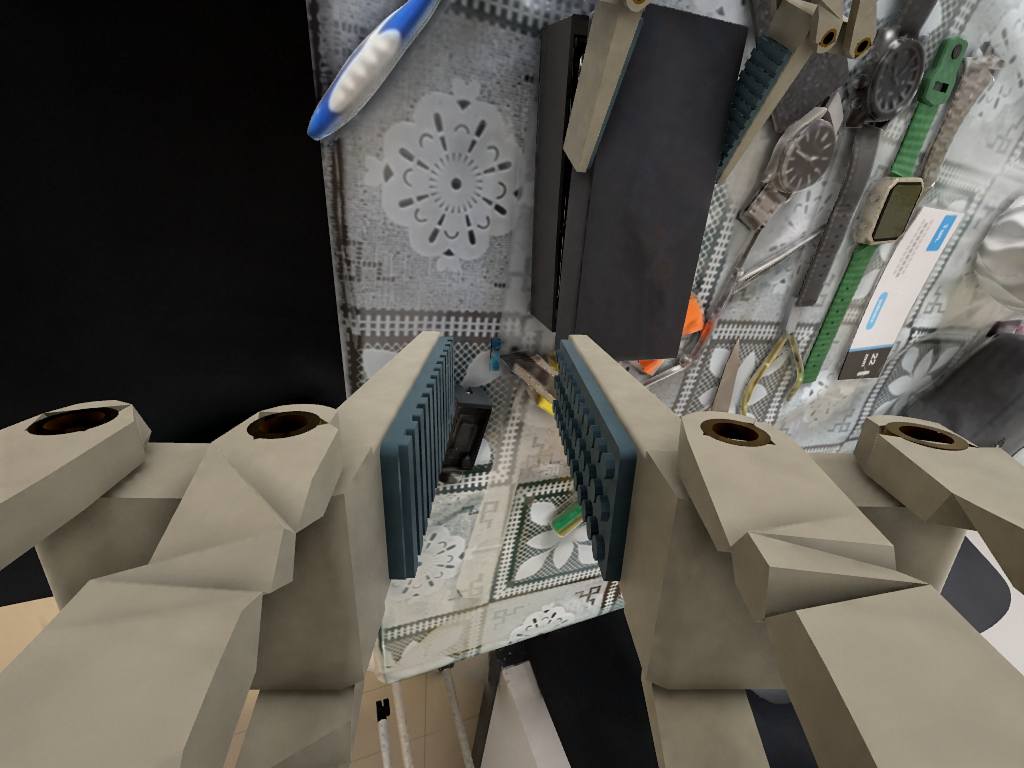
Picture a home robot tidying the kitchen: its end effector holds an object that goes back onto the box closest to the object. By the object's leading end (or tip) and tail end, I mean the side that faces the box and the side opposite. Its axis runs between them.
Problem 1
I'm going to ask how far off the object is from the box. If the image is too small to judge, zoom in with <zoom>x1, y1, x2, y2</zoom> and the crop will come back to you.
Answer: <zoom>330, 0, 870, 540</zoom>
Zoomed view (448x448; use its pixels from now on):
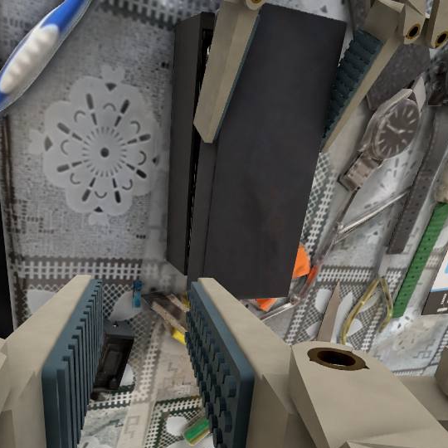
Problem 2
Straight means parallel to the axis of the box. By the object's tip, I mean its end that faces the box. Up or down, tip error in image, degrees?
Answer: Down 5°
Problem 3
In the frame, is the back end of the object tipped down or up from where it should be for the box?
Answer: up
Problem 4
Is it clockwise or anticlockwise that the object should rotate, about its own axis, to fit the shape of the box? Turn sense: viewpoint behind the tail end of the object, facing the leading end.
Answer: anticlockwise
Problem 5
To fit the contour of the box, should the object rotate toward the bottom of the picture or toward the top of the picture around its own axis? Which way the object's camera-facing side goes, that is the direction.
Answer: down
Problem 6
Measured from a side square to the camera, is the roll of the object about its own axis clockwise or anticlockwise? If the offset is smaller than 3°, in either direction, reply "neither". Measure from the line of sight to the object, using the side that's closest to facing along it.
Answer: neither
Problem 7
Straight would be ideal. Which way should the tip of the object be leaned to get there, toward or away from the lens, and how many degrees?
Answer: Toward the lens, 4°
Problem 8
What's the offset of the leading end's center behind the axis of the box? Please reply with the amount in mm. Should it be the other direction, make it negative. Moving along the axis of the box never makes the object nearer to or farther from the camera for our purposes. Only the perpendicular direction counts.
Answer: +3
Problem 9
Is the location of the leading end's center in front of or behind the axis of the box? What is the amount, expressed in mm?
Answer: behind, 3 mm
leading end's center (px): (246, 172)
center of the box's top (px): (233, 163)
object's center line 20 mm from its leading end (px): (264, 174)
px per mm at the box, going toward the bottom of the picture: 1.7
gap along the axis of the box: 12 mm
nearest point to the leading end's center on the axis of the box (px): (243, 166)
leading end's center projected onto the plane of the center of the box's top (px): (236, 169)
